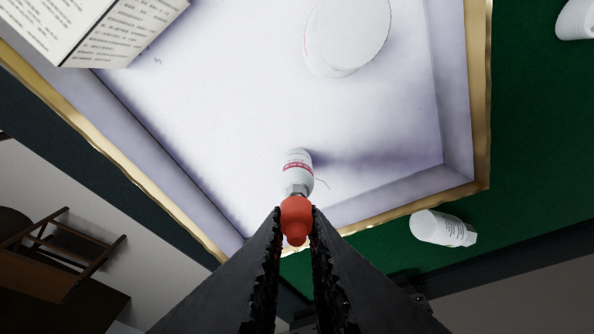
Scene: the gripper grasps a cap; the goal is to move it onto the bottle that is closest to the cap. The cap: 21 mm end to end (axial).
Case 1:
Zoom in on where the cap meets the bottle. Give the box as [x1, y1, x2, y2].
[250, 170, 360, 280]
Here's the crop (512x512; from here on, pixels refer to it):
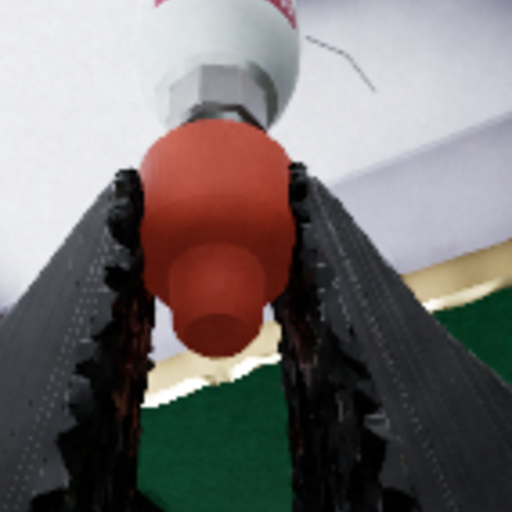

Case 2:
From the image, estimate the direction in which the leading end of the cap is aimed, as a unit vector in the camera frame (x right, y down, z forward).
[-0.01, -0.48, 0.87]

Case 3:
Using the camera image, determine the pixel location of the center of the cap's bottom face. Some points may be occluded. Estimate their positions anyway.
(216,182)

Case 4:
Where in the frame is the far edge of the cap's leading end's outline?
(216,240)

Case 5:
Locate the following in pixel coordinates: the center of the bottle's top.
(215,144)

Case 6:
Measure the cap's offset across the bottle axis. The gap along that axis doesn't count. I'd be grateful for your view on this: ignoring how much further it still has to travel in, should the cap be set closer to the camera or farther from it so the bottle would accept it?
farther

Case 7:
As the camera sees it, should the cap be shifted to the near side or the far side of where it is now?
the far side

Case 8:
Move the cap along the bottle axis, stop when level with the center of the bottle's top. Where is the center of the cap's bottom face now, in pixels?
(215,113)

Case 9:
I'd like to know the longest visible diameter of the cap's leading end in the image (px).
162

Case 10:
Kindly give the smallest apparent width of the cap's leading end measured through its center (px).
122

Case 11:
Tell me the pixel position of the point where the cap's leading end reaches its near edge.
(215,117)

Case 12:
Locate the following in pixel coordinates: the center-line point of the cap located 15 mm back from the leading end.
(216,285)

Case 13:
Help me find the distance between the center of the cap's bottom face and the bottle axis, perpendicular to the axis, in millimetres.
5.2
